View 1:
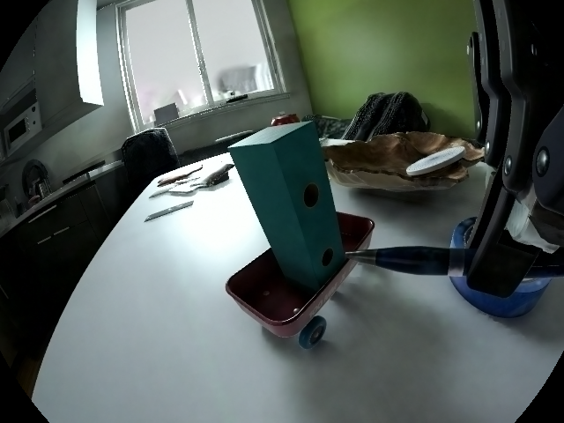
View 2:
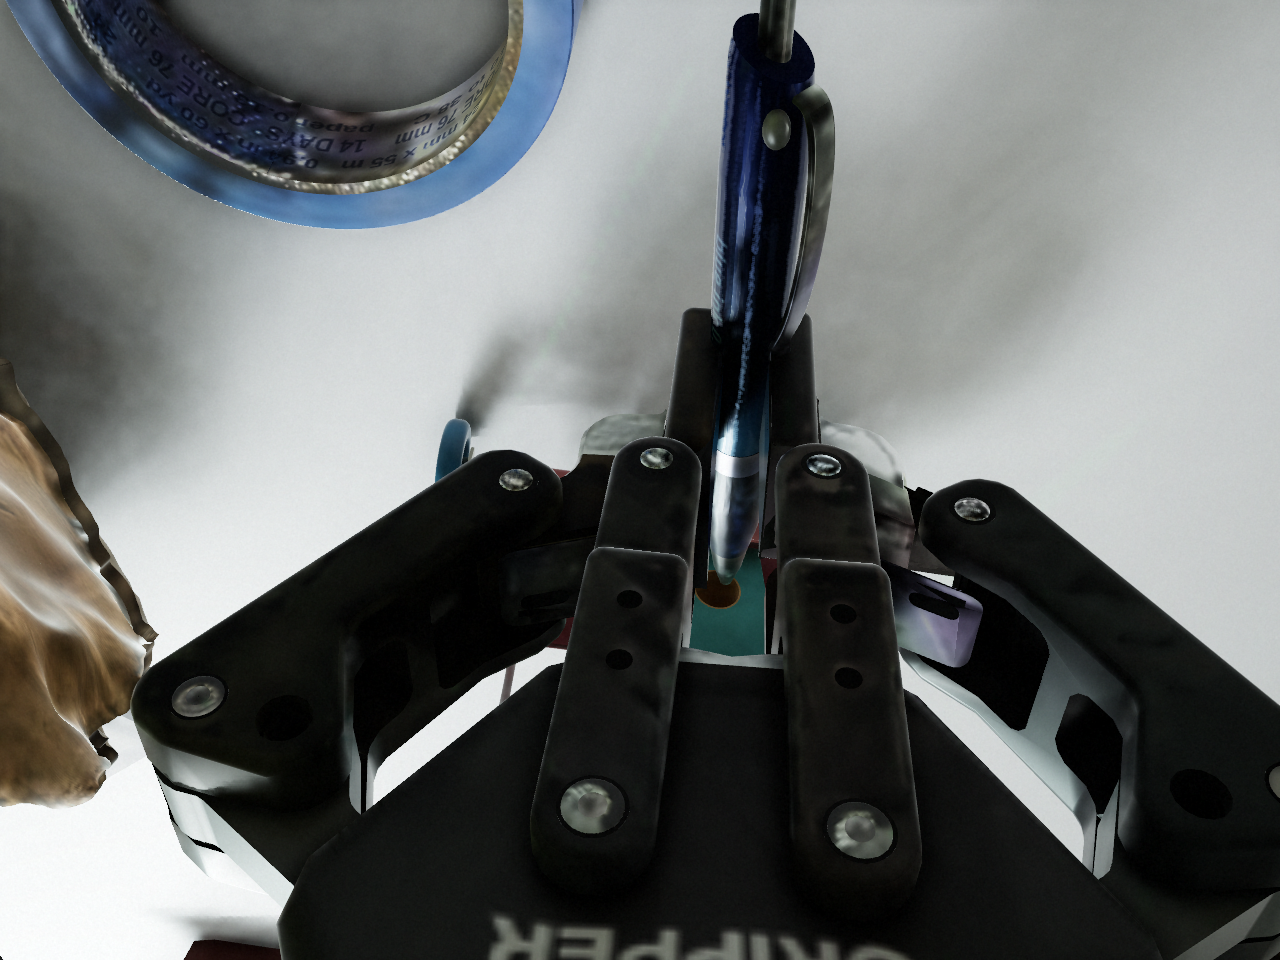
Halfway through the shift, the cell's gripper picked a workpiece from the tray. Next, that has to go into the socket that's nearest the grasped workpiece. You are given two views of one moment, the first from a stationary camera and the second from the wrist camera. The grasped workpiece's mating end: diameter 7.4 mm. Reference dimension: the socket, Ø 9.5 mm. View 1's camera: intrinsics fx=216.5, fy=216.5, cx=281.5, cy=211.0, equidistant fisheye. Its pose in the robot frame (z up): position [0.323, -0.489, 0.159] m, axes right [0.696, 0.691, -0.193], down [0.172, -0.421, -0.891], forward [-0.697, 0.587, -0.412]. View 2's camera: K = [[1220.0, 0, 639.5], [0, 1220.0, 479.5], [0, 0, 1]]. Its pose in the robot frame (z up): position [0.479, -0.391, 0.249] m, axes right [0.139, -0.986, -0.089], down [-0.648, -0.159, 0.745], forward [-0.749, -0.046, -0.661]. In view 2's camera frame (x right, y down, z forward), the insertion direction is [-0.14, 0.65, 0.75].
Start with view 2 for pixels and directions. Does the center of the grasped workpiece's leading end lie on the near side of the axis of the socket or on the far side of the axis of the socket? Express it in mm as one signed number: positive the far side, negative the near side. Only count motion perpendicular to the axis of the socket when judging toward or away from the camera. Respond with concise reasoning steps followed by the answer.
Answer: View 2: leading end at (725, 579), socket at (717, 589)
View 1: leading end at (346, 254), socket at (327, 257)
Let g be the gap along the axis, d the offset away from view 2's camera, and s the offset to the right in view 2
s ≈ 1.1 mm
In view 2 it looks 2.3 mm out along the axis: 0.61 g + 0.79 d = 2.3
In view 1 it looks 7.5 mm out along the axis: 0.87 g + 0.27 d - 0.41 s = 7.5
Solving: g = 10.8 mm, d = -5.5 mm
=> -5.5
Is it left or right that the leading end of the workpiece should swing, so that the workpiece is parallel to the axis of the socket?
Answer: Left
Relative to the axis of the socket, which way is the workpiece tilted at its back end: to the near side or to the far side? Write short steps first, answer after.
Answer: If it were straight, the workpiece would be seen about 38° from end-on
It's seen about 30° from end-on
Its back end leans 38 - 30 = 8° to the near side, so its leading end points to the far side
=> Near side
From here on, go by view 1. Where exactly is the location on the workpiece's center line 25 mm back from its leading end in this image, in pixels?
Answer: (400, 259)
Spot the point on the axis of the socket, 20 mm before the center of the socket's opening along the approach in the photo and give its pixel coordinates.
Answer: (364, 269)
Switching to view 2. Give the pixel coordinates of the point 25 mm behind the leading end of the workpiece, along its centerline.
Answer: (731, 514)
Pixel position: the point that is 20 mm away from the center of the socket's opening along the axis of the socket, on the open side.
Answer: (735, 531)
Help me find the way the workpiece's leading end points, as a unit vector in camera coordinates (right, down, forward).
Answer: [0.01, 0.56, 0.83]
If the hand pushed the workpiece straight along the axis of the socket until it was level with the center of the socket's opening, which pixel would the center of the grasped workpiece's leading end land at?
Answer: (715, 609)
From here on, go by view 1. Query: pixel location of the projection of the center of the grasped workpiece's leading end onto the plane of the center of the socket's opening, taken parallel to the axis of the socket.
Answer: (326, 248)
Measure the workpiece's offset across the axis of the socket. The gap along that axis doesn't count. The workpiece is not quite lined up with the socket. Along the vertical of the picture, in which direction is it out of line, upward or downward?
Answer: Upward
